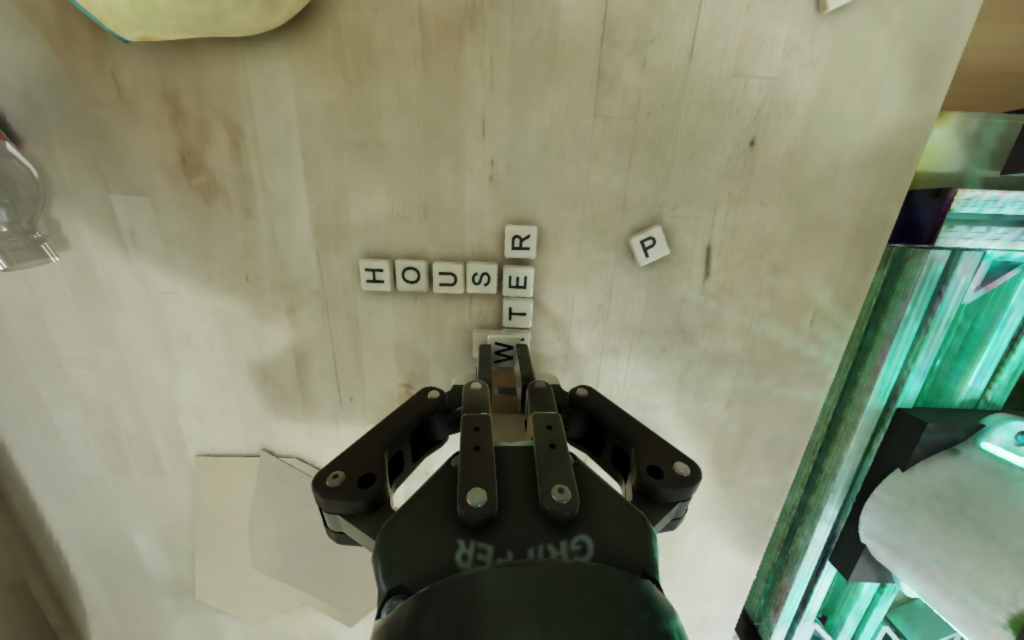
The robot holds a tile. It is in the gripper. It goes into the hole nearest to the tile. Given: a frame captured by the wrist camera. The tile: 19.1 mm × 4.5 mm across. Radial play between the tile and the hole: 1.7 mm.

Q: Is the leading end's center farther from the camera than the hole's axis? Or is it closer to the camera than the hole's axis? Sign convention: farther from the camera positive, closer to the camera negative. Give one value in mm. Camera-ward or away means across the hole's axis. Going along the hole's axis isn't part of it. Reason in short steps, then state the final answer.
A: Leading end at (503, 365), hole at (515, 391)
Gap along the axis ≈ 17.0 mm
Pushed straight in, it lands at (502, 390)
Its miss has a component of 0.2 px farther from the camera
Scale that way ≈ 0.83 px/mm
Offset = 0.2 / 0.83 = 0.2 mm
So: 0.2
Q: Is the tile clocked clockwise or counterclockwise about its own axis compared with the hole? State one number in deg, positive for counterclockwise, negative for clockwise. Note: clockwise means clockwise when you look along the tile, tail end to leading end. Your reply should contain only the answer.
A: 5
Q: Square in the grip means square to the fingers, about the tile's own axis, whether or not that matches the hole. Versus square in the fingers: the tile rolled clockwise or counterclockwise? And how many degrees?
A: Counterclockwise, 1°
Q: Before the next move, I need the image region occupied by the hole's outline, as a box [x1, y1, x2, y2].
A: [496, 387, 533, 395]
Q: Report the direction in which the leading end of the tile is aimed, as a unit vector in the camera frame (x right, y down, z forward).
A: [-0.04, 0.94, 0.34]
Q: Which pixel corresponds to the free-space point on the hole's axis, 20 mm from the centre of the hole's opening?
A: (516, 361)
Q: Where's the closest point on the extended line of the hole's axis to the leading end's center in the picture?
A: (516, 366)
